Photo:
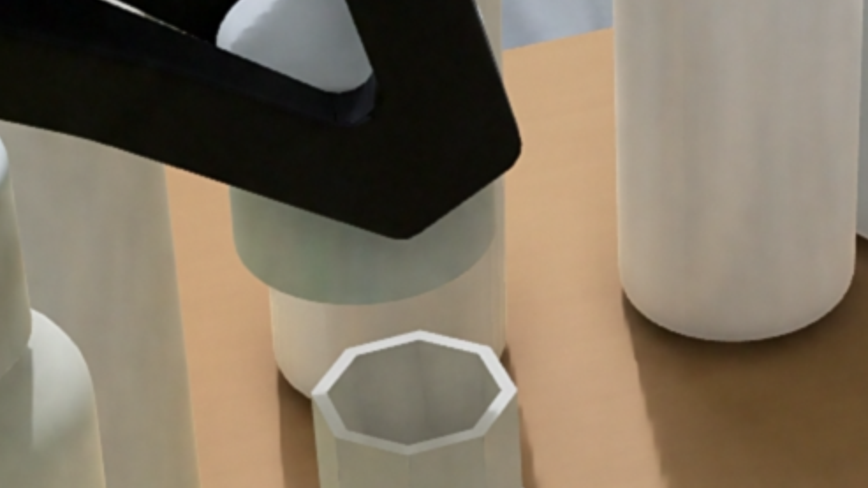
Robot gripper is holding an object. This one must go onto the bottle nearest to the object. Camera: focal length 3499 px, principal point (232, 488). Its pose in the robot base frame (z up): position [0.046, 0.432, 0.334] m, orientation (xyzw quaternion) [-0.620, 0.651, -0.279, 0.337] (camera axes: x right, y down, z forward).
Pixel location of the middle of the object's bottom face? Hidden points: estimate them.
(365, 231)

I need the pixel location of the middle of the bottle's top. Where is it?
(414, 391)

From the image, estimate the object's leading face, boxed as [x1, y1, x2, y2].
[234, 159, 496, 307]

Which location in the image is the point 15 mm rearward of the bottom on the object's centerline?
(354, 97)

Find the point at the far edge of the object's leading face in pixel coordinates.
(360, 159)

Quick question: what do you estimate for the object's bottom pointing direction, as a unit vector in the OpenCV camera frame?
[0.09, 0.78, 0.62]

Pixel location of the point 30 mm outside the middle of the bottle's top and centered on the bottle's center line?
(394, 132)

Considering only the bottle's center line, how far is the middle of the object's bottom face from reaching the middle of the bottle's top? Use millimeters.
17 mm

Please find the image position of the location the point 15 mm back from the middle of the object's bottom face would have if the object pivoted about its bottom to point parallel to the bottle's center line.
(354, 97)

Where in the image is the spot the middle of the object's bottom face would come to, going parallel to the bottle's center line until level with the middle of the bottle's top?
(377, 375)

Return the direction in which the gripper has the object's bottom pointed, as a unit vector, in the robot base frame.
[0.00, 0.00, -1.00]

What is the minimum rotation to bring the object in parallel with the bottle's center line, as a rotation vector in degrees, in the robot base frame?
[0, 0, 0]

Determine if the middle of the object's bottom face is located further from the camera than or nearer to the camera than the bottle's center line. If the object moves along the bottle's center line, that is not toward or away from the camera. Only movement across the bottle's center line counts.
further

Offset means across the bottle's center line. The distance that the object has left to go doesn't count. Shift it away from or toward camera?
Toward

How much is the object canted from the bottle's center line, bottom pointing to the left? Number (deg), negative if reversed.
0

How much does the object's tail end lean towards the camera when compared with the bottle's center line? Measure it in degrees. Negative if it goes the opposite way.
0

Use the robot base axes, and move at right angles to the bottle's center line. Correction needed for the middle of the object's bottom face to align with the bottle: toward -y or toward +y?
-y
